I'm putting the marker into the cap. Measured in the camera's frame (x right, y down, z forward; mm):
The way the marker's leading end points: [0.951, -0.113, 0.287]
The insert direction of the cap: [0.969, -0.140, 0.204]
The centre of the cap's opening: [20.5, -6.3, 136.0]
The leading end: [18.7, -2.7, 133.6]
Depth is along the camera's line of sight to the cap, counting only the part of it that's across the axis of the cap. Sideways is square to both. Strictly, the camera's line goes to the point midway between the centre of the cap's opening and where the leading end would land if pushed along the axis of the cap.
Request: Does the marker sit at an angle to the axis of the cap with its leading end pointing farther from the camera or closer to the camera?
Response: Farther
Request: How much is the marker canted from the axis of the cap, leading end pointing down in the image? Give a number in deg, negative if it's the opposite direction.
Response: 1
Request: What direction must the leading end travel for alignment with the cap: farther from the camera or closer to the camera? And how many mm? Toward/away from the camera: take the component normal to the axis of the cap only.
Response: Farther, 2 mm
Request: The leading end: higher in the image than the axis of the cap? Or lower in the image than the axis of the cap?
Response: Lower
